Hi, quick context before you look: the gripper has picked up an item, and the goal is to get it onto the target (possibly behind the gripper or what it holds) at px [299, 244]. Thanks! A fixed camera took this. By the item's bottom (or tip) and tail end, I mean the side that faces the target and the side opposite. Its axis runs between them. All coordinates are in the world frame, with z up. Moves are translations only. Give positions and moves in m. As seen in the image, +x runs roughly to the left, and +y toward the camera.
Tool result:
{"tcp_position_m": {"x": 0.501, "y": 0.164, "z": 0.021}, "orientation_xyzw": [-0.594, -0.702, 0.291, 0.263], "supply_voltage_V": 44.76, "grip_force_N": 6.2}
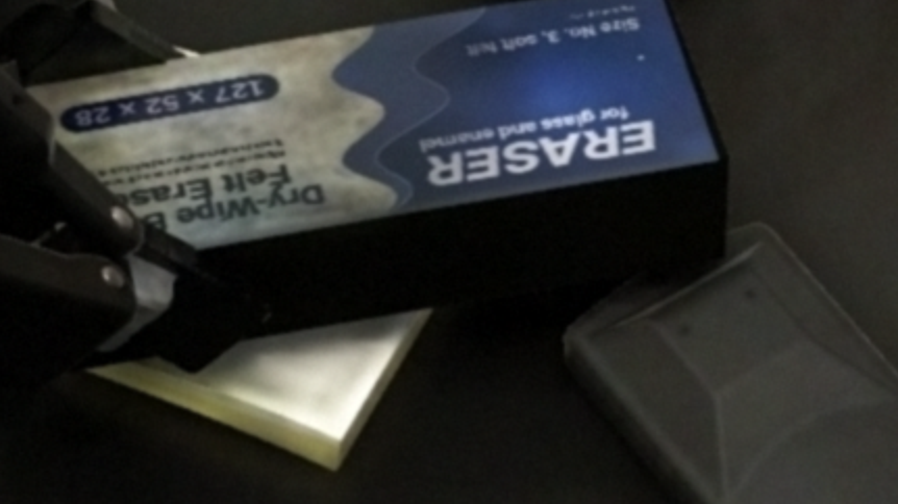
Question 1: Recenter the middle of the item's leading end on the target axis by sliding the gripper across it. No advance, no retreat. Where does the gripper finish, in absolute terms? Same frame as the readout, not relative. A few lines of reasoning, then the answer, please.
Now at {"x": 0.501, "y": 0.164, "z": 0.021}
Move by {"x": 0.014, "y": 0.000, "z": 0.000}
x: 0.501 + 0.014 = 0.515
y: 0.164 + 0.000 = 0.164
z: 0.021 + 0.000 = 0.021
Answer: {"x": 0.515, "y": 0.164, "z": 0.021}

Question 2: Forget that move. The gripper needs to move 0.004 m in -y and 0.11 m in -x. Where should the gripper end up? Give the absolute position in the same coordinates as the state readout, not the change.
{"x": 0.391, "y": 0.160, "z": 0.021}
